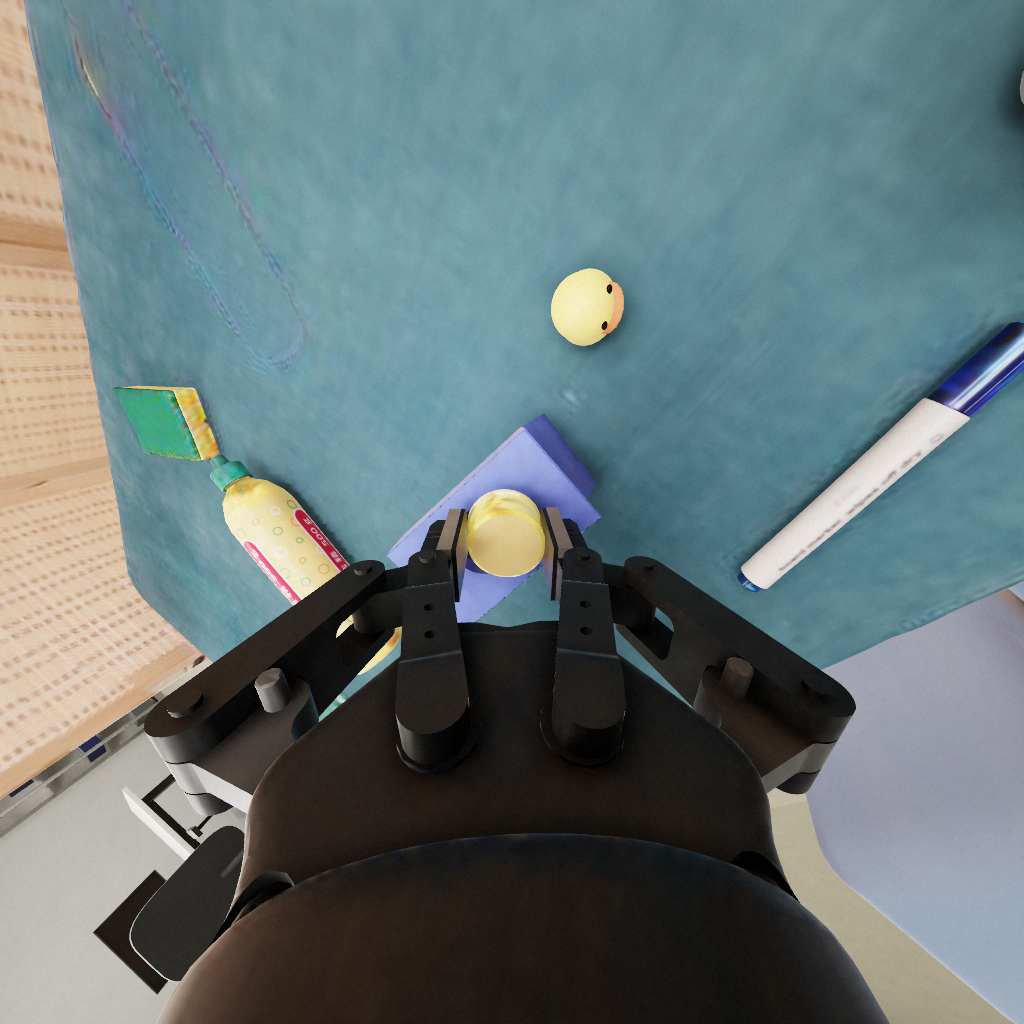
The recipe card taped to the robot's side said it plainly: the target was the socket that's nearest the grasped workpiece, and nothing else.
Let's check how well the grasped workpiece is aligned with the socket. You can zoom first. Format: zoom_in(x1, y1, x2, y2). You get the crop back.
zoom_in(410, 400, 610, 600)
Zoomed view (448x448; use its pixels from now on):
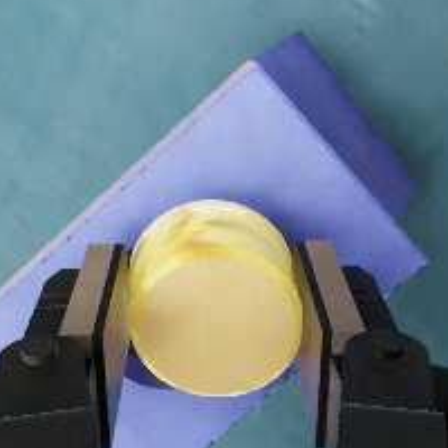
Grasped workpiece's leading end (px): (211, 274)
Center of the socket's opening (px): (169, 316)
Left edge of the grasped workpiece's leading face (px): (129, 271)
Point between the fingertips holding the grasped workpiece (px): (210, 301)
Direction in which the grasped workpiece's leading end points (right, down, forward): [-0.04, -0.40, 0.92]
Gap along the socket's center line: 9.1 mm
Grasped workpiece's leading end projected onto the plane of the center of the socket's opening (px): (210, 263)
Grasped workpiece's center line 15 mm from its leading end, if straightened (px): (212, 296)
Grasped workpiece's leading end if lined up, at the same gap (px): (167, 330)
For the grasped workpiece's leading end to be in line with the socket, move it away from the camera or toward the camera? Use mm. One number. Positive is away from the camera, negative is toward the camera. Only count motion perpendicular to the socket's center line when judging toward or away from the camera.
12.4
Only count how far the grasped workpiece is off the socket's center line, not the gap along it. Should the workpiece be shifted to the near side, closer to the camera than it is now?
No
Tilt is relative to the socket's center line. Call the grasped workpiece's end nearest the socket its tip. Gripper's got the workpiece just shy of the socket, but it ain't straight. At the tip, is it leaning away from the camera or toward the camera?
Toward
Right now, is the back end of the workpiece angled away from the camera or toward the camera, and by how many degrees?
Away from the camera, 9 degrees
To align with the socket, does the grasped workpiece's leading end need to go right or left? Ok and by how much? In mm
8.5 mm left
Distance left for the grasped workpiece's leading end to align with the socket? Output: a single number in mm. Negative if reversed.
8.5
